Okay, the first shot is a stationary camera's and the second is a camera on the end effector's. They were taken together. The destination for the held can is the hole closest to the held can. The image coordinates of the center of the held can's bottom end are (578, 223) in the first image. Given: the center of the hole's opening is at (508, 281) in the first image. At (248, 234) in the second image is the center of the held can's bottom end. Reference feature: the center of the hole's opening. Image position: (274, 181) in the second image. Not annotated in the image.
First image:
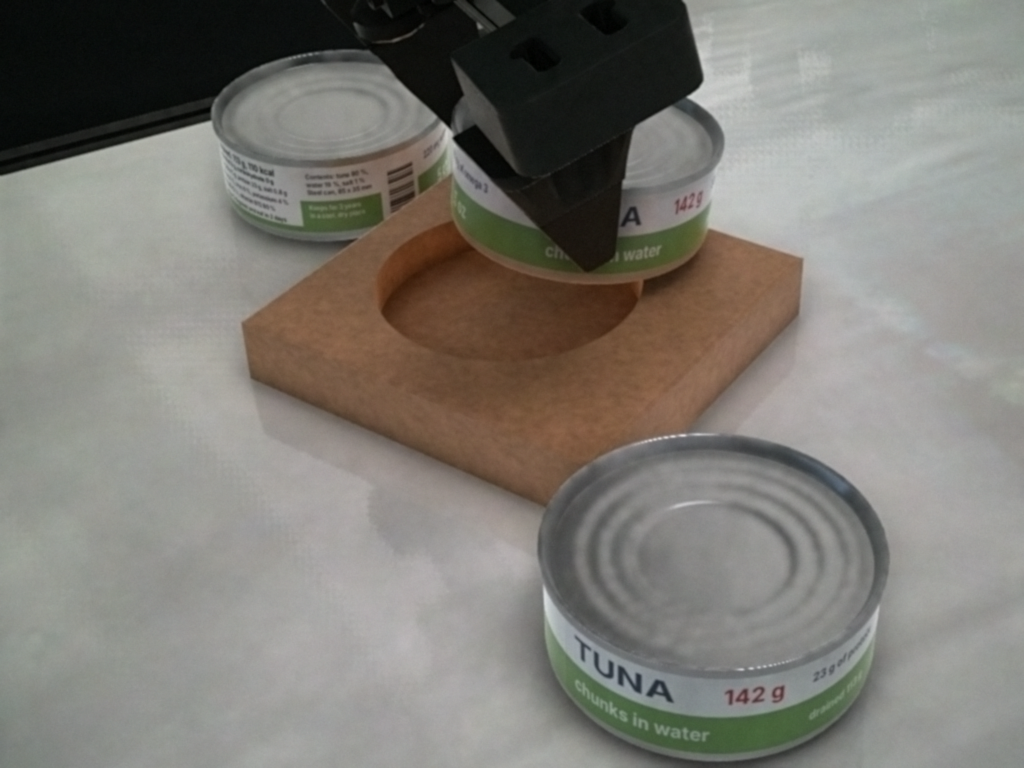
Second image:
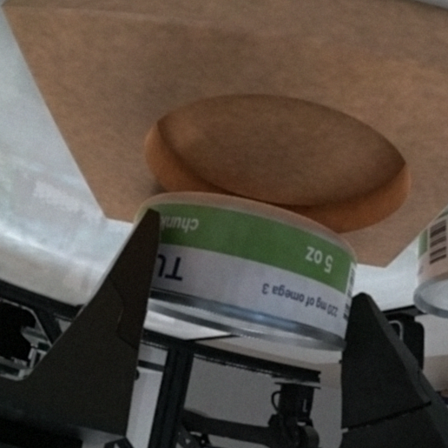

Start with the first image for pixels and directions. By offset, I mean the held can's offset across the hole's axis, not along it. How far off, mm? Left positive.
-23 mm

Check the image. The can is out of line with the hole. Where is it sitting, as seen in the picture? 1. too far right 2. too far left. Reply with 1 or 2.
1

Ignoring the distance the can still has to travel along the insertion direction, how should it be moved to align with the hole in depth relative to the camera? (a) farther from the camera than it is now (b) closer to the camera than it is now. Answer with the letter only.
b

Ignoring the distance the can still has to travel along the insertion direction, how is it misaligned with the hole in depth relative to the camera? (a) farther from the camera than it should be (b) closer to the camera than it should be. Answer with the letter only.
a

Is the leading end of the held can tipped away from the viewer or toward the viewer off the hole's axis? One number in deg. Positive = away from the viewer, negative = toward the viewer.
-3

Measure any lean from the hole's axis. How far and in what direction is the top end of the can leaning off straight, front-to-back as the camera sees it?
3° away from the camera

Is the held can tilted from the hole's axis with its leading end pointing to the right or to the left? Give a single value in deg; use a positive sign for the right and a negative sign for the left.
-6

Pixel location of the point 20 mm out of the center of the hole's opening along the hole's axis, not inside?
(505, 227)

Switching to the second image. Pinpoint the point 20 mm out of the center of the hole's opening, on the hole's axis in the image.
(265, 240)

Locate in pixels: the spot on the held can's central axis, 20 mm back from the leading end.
(235, 286)

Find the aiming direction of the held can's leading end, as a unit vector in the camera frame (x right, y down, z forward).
[0.22, -0.91, 0.35]

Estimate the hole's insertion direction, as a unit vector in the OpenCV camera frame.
[0.16, -0.88, 0.45]

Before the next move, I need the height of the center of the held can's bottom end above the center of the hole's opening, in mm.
7

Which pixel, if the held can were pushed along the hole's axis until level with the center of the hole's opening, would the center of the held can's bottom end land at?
(251, 218)

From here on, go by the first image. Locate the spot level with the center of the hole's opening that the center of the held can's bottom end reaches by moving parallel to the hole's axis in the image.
(578, 241)

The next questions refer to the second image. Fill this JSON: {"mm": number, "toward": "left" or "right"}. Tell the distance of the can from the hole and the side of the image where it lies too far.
{"mm": 6, "toward": "left"}

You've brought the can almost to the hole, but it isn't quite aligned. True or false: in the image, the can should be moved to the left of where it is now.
False
